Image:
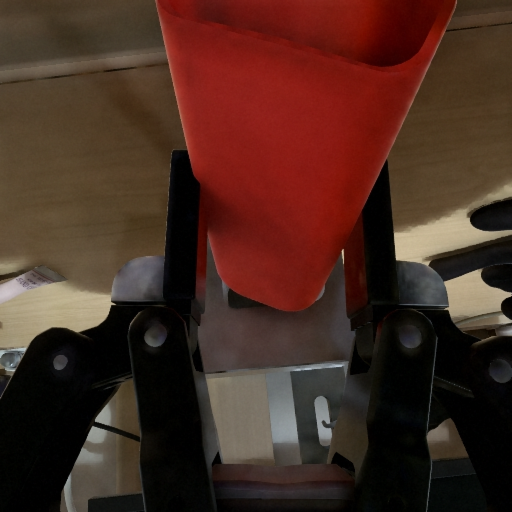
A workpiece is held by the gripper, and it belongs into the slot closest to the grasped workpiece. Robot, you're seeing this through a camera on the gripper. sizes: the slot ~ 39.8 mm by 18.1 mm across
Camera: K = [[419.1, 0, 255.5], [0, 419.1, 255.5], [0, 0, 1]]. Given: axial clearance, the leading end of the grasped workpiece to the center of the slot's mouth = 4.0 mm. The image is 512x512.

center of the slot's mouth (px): [273, 282]
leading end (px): [268, 287]
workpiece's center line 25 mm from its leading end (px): [271, 256]
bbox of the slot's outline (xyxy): [221, 257, 324, 308]
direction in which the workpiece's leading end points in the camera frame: [-0.01, 0.47, 0.88]
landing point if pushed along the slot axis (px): [268, 290]
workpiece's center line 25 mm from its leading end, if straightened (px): [269, 268]
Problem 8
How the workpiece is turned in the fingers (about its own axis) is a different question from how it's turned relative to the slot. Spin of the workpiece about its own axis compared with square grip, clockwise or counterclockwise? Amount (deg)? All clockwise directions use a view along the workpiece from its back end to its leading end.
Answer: 21 degrees clockwise
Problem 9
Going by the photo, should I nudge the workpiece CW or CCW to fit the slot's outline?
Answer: Nudge it 27° CCW.
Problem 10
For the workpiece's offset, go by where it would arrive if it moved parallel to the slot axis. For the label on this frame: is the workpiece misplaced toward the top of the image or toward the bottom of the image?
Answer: Bottom
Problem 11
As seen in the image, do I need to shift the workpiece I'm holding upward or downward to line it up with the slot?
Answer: upward
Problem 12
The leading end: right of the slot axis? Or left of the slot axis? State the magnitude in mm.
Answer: 2.2 mm left
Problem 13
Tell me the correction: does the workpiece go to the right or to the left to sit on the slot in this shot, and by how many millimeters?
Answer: To the right, 2.2 millimeters
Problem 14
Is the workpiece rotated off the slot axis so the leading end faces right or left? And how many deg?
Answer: 1 degree left
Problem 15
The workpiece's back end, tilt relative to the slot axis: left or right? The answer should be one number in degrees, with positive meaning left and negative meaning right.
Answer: -1
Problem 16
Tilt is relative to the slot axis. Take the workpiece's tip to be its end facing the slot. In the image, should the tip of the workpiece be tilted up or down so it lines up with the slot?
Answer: up
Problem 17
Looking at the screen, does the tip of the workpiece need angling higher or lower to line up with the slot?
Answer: Higher
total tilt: 10 degrees
